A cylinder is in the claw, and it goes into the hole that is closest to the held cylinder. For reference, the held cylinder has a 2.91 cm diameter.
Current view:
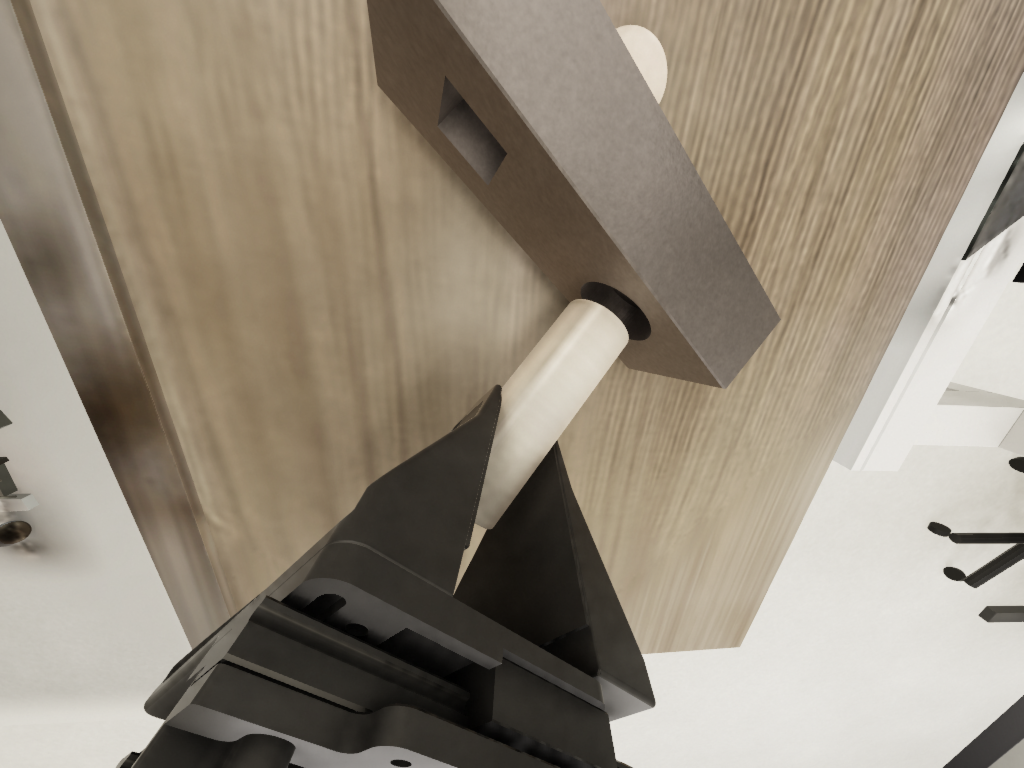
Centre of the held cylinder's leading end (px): (597, 324)
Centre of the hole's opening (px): (613, 312)
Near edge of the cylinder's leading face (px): (609, 309)
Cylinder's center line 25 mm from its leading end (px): (562, 369)
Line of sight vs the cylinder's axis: 62°
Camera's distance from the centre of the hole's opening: 13.5 cm
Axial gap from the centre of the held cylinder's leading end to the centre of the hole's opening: 5.2 mm
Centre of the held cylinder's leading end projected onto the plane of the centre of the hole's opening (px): (604, 315)
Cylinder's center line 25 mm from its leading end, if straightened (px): (559, 369)

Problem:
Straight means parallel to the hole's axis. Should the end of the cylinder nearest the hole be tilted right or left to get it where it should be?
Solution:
right

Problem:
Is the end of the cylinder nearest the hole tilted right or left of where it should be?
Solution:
left

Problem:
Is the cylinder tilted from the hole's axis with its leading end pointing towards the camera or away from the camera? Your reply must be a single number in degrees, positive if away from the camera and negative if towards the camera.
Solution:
7

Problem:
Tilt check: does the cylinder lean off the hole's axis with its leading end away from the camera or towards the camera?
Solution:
Away

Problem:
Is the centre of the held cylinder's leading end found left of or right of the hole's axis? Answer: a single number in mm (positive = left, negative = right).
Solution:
2.1

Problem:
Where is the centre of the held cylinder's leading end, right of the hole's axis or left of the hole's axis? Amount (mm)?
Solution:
2.1 mm left

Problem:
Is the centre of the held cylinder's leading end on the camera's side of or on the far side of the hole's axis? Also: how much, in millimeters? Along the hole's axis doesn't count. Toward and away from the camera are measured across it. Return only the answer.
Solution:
7.2 mm to the far side

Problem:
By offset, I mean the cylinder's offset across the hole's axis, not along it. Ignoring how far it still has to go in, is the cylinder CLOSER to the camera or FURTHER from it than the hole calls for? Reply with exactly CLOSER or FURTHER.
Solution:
FURTHER
